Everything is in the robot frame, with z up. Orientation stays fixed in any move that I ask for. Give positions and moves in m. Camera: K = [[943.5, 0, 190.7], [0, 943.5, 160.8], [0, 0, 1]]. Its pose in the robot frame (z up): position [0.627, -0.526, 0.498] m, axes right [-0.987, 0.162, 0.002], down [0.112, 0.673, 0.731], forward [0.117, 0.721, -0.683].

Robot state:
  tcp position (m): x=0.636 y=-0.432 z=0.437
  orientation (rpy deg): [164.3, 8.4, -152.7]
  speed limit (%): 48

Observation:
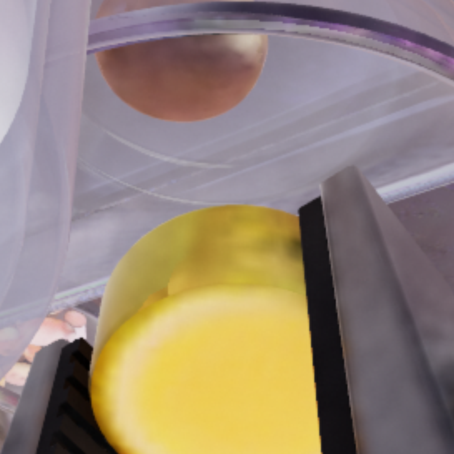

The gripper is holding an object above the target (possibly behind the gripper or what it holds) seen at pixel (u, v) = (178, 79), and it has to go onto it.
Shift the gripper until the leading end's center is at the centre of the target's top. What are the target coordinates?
x=0.641 y=-0.441 z=0.405
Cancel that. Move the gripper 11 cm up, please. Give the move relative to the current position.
x=0.000 y=0.000 z=0.110
